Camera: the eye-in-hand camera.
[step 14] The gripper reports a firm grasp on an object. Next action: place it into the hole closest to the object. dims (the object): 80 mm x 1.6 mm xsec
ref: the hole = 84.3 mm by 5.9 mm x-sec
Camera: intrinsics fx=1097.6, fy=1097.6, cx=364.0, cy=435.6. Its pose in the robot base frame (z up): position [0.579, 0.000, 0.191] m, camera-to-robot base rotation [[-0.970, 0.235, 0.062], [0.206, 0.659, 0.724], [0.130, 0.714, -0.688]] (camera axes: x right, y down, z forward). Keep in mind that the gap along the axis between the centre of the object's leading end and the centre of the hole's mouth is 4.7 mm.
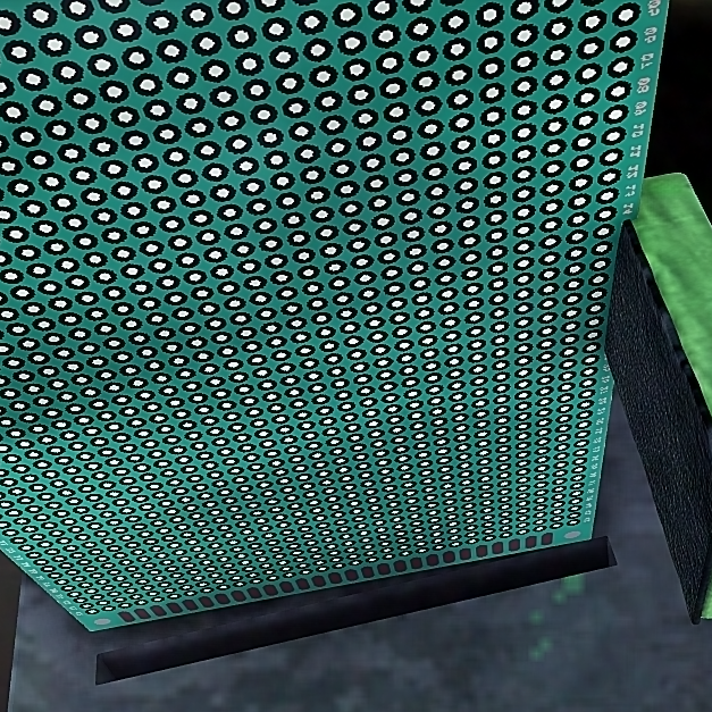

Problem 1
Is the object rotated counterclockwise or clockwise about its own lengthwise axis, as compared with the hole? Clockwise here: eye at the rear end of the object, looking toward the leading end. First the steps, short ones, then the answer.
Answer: Across its leading end, its midline runs from (90,627) to (589,535)
Matched to the hole, that would run from (91,633) to (587,528)
So it's rolled about 2° clockwise
Answer: Clockwise
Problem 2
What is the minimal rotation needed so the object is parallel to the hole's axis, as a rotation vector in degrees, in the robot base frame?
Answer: [15, 0, 2]
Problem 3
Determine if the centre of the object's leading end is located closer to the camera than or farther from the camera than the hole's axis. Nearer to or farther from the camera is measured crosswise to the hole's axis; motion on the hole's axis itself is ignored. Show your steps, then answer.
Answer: Leading end at (337,581), hole at (350,610)
Gap along the axis ≈ 4.7 mm
Pushed straight in, it lands at (344,597)
Its miss has a component of 14.3 px farther from the camera
Scale that way ≈ 5.15 px/mm
Offset = 14.3 / 5.15 = 2.8 mm
Answer: Farther
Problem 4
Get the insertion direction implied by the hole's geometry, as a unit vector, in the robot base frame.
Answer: [0.00, 1.00, 0.00]
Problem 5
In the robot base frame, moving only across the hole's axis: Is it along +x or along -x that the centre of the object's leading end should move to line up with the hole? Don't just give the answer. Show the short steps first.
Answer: Move right ≈ 0.1 mm, along [-0.98, 0.00, -0.19]
Move farther from the camera ≈ -2.8 mm, along [0.19, 0.00, -0.98]
x: 0.1 × -0.98 + -2.8 × 0.19 = -0.6 mm
Answer: -x
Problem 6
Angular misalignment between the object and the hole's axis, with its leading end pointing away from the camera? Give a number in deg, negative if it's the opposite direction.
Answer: 15
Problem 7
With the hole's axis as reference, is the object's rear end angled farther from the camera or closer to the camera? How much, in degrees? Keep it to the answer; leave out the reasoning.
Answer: Closer, 15°
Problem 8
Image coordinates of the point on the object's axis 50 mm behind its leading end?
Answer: (275,431)
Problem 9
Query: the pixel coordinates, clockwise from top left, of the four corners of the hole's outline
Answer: (96,654), (607,535), (617,565), (95,685)
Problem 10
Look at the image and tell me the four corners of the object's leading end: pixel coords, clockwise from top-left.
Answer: (90,622), (588,530), (590,539), (90,631)
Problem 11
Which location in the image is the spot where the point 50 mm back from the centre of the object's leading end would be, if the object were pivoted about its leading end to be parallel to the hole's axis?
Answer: (247,354)
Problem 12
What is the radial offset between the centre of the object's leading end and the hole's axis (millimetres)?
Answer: 2.8 mm
